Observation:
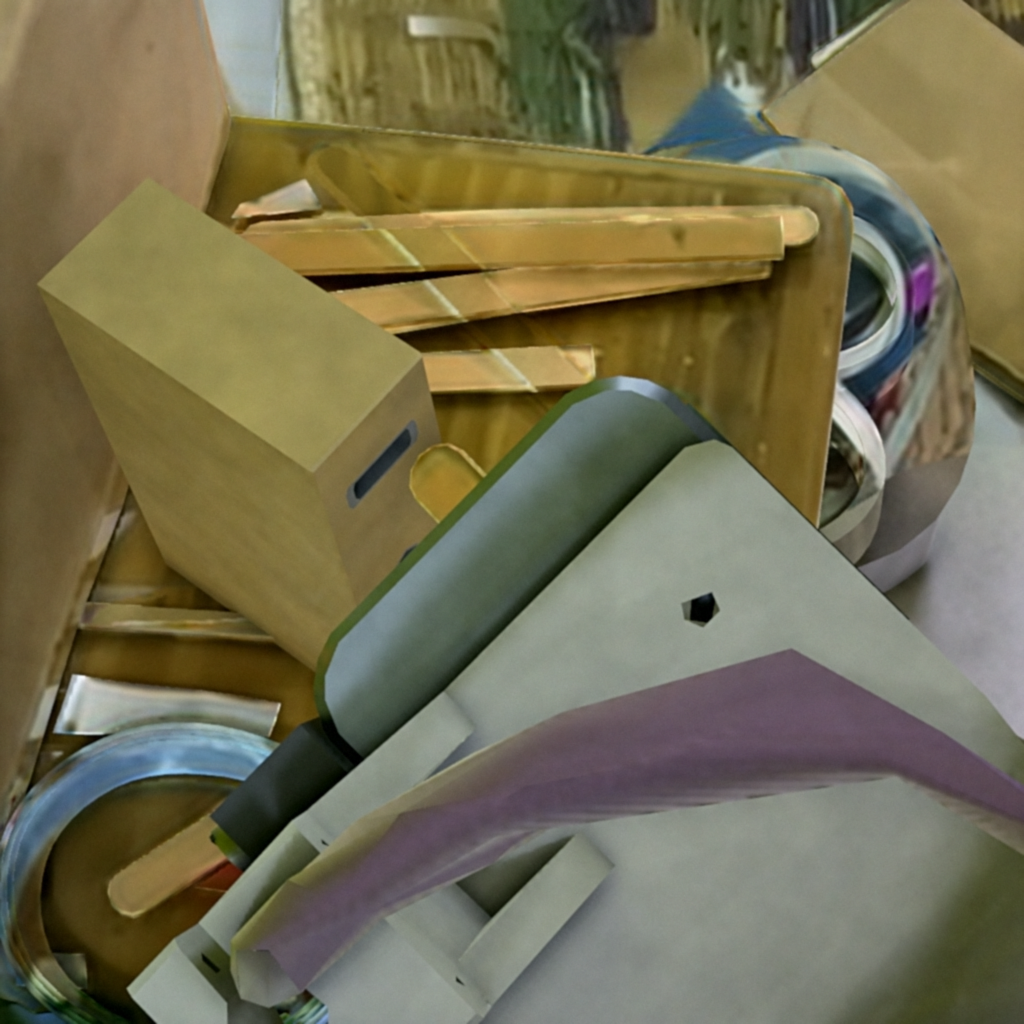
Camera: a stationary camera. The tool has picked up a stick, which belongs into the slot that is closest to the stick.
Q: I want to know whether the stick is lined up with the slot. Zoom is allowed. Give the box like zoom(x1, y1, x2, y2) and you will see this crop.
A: zoom(310, 280, 550, 520)
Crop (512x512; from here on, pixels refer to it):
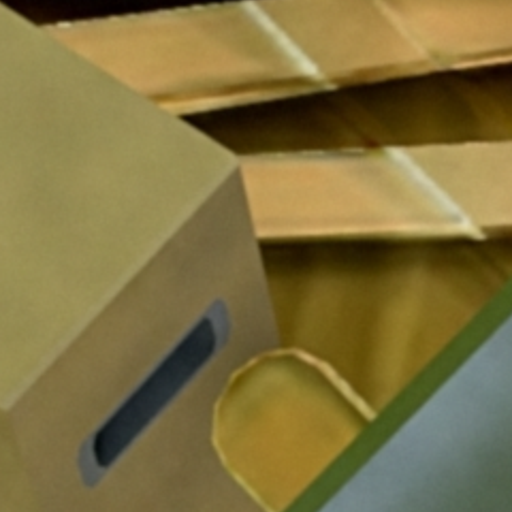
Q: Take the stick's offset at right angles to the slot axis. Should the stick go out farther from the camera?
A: Yes
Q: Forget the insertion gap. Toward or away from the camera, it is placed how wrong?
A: Too much toward the camera
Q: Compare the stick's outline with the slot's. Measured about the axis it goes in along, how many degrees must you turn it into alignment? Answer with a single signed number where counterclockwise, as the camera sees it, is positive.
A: -26 degrees
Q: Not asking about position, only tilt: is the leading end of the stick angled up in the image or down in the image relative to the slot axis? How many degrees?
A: Up, 12°
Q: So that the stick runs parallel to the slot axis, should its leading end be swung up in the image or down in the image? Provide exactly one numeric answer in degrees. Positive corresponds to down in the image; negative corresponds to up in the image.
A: 12
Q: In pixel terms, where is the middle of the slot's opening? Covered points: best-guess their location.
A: (154, 393)
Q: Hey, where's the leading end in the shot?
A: (236, 374)
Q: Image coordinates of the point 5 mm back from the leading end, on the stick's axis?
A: (285, 424)
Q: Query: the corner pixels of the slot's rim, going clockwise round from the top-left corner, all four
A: (209, 311), (218, 347), (100, 474), (90, 439)
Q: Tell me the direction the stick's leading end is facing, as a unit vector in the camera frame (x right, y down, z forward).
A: [-0.65, -0.68, 0.34]
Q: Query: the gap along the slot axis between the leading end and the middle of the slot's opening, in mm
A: 8 mm
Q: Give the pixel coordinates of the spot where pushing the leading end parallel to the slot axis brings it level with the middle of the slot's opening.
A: (142, 311)
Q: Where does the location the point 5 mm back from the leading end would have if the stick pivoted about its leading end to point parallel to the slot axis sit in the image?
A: (294, 412)
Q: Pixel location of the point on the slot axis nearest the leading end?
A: (247, 455)
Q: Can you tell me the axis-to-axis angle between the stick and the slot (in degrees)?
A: 12°
